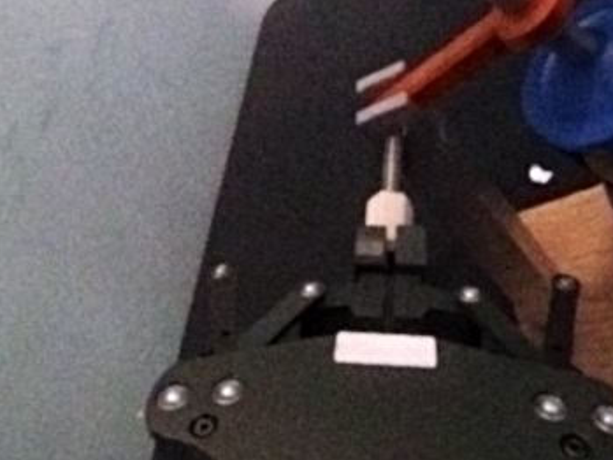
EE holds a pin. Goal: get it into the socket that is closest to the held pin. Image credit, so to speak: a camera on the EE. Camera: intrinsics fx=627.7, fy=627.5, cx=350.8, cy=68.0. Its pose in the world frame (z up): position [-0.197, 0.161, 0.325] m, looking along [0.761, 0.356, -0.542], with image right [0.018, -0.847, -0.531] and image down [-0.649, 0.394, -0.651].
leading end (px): (394, 140)
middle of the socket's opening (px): (395, 130)
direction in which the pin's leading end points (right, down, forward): [0.10, -0.62, 0.78]
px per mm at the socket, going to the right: 2.9
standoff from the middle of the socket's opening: 1.3 mm
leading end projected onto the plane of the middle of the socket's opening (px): (394, 137)
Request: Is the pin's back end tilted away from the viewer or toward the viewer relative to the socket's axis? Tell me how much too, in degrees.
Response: toward, 2 degrees
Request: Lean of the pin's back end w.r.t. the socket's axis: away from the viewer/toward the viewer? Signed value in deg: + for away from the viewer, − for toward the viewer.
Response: -2
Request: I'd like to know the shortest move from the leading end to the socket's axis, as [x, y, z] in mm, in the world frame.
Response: [0.0, -2.3, 3.0]
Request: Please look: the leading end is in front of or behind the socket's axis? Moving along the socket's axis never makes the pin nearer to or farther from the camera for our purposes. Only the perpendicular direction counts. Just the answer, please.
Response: behind
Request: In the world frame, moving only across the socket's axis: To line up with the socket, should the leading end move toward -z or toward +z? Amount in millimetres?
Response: +z, 3.0 mm
